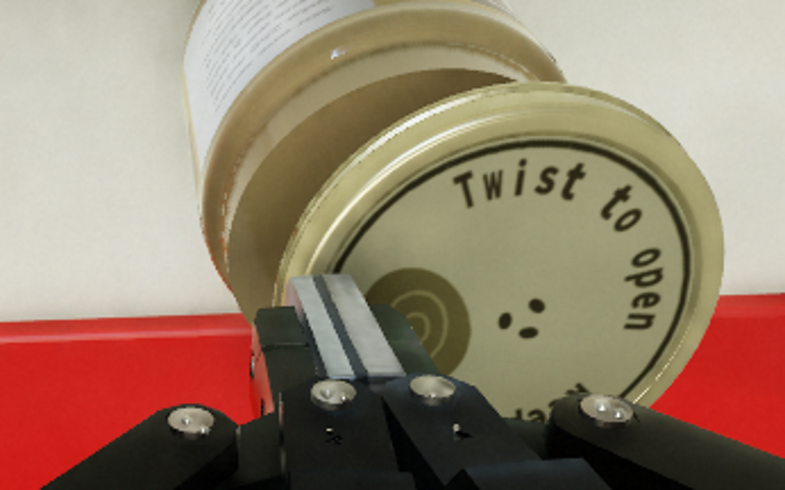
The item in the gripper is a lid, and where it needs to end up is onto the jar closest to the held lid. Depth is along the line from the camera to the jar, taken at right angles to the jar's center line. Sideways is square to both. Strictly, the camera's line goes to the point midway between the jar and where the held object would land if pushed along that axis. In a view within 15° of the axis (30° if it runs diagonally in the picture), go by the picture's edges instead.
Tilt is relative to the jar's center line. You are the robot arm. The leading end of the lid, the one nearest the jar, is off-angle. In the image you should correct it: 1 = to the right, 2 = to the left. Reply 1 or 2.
1

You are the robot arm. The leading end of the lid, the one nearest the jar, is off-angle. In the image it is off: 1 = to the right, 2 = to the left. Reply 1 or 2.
2

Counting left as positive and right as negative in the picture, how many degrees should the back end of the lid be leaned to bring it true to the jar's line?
5°

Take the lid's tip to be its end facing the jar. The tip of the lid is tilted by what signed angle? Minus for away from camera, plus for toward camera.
-8°

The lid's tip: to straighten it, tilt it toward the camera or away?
Toward, by 8°.

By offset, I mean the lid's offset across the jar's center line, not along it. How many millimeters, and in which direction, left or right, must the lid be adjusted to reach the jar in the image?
7.8 mm, left

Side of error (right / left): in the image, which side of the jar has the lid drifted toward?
Right

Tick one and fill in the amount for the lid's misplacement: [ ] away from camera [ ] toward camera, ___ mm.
Away from camera, 6.2 mm

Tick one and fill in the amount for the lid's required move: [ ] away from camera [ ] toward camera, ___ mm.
Toward camera, 6.2 mm
